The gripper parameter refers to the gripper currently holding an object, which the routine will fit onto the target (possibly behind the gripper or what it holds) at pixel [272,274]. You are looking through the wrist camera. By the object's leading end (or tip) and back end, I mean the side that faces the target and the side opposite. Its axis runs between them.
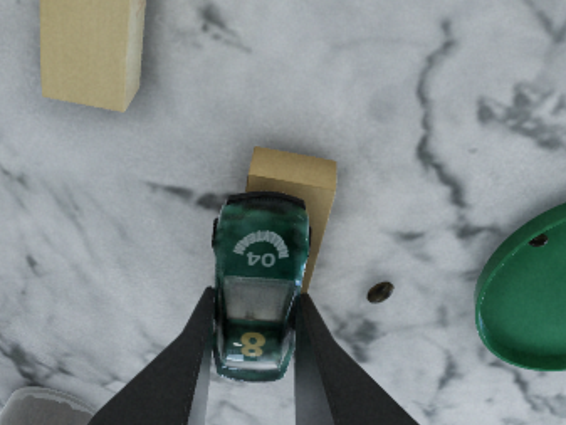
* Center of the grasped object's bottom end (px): (257, 272)
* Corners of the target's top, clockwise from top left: (246, 172), (338, 189), (291, 350), (221, 338)
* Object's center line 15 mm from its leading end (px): (257, 307)
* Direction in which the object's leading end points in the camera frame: [-0.01, -0.54, 0.84]
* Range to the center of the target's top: 19.2 cm
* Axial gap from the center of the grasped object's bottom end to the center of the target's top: 4 mm
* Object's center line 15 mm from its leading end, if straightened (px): (251, 309)
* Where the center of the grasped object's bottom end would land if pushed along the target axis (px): (258, 264)

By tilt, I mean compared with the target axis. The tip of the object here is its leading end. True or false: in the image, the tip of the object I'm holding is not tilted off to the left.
False

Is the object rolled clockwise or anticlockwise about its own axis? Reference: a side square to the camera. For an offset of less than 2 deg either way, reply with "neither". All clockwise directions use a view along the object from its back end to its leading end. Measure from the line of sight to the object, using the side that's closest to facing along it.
Clockwise

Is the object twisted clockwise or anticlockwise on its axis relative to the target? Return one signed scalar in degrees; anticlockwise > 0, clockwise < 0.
4

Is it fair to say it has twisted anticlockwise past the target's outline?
Yes

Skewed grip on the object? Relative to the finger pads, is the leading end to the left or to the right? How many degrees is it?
0 deg

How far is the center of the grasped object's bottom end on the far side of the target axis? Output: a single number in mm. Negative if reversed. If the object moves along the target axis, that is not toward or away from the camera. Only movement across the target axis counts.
-3

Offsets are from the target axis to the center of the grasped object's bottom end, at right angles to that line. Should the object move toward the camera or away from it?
away

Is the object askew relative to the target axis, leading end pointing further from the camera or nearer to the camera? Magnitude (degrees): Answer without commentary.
Further, 3 deg

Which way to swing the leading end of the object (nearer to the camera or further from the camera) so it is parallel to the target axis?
Nearer

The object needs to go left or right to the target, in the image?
Right

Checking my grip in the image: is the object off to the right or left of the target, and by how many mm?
Left, 5 mm
